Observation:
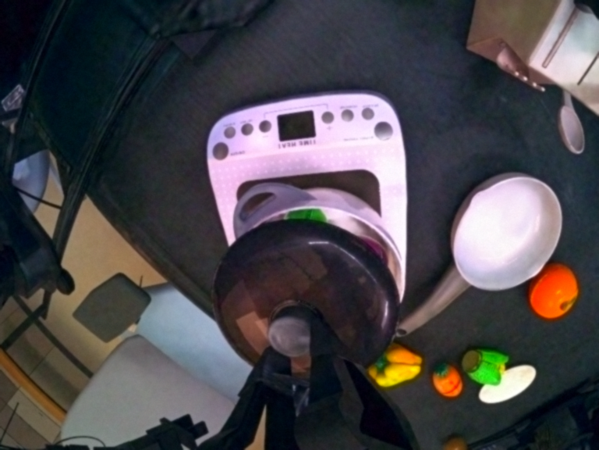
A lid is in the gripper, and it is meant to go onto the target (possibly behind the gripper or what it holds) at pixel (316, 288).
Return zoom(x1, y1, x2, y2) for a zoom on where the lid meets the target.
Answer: zoom(120, 120, 420, 420)
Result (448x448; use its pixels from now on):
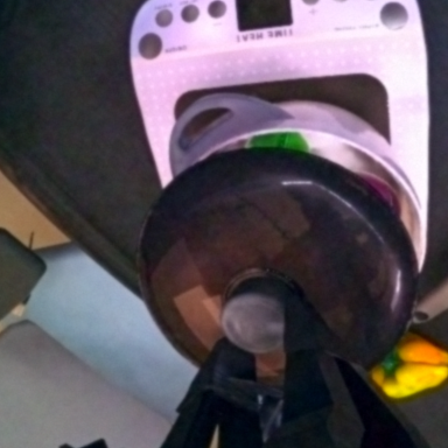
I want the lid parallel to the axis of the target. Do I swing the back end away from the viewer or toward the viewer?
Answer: Away
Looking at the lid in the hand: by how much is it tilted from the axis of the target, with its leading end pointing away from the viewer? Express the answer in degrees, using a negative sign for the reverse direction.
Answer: 11
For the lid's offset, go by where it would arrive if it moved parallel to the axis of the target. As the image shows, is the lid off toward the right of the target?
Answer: No
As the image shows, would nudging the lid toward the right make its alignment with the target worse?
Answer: No
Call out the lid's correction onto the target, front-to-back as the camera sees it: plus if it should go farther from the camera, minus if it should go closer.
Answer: -1.4 mm
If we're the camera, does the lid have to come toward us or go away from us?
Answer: toward us
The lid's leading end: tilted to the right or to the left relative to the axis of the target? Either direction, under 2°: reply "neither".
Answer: Right
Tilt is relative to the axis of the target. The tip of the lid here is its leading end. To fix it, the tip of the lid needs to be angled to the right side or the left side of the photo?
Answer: It needs to be angled to the left side.
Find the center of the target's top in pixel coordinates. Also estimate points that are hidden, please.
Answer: [293, 251]
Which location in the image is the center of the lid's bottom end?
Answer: [271, 287]
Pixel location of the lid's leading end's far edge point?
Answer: [249, 384]
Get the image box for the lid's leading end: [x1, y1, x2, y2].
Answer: [140, 147, 416, 390]
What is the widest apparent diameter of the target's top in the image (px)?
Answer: 260 px
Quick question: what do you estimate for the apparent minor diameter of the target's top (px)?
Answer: 206 px
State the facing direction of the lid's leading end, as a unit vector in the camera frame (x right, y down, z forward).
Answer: [0.19, -0.24, 0.95]
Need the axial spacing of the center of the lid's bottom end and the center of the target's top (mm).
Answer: 23.8 mm
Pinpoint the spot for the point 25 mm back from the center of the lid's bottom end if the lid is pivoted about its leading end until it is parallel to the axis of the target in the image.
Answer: [260, 334]
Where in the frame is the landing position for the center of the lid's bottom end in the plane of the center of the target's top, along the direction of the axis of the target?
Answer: [280, 251]
